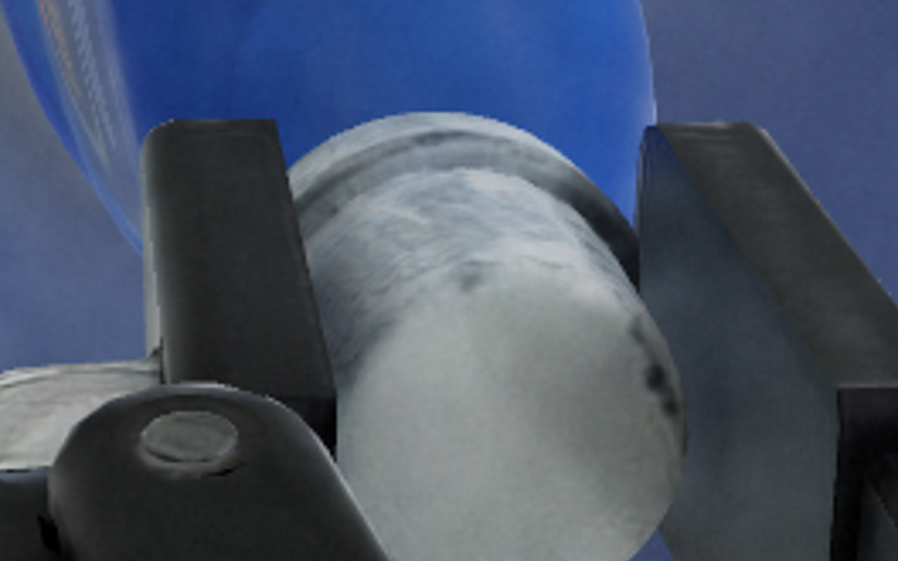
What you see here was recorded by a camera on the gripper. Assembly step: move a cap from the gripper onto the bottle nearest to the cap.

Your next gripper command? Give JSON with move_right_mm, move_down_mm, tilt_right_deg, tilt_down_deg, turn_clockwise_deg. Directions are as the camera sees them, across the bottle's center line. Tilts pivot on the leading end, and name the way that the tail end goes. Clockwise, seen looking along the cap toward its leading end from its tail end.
{"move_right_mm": 7.2, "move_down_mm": -0.6, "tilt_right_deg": 2, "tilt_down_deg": 3, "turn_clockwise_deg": 0}
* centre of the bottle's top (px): [445, 180]
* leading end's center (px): [427, 316]
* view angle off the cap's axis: 18°
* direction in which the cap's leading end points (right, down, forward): [-0.05, -0.13, 0.99]
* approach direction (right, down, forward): [-0.08, -0.18, 0.98]
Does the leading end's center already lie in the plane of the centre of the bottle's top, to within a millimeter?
no
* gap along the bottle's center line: 28.2 mm
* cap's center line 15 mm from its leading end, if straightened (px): [484, 400]
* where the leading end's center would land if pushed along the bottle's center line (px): [343, 191]
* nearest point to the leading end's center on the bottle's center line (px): [545, 304]
